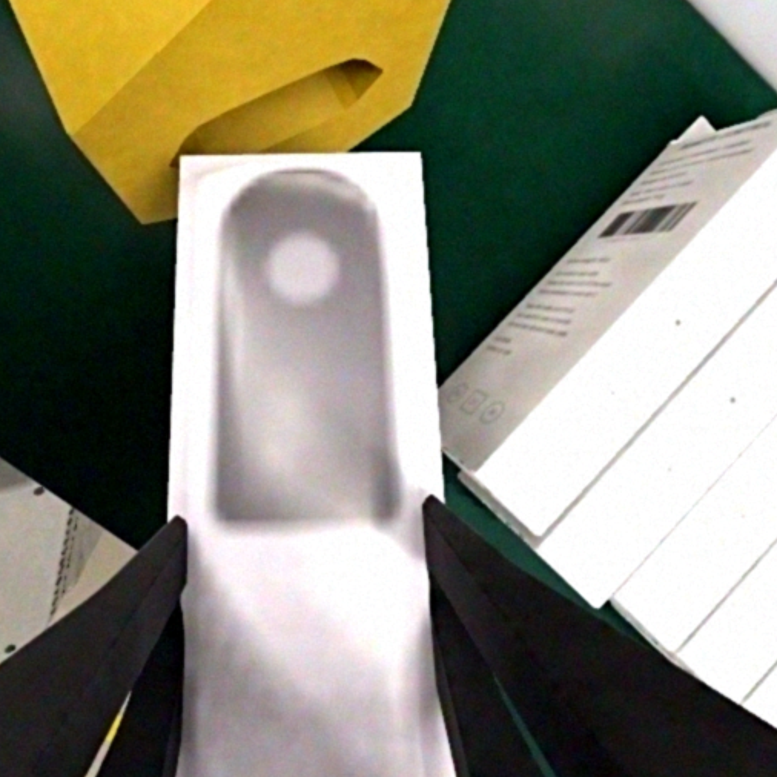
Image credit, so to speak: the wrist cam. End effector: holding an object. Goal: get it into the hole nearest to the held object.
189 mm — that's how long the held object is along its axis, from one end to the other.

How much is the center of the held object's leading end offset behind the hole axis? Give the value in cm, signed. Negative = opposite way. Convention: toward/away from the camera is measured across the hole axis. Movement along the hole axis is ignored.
-0.4

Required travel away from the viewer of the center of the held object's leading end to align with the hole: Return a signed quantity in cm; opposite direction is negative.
0.4

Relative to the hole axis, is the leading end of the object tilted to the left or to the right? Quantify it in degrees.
24° right

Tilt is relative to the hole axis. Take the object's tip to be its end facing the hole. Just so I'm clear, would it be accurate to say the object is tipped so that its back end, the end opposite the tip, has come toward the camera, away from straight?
Yes

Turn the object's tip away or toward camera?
toward
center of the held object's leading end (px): (300, 154)
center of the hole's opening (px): (278, 118)
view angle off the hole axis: 62°
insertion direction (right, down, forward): [-0.44, -0.88, 0.17]
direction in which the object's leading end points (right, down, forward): [-0.02, -0.98, 0.21]
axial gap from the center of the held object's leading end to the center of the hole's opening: 1.3 cm
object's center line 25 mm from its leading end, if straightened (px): (350, 250)
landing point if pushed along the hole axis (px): (276, 108)
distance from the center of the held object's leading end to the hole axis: 0.4 cm
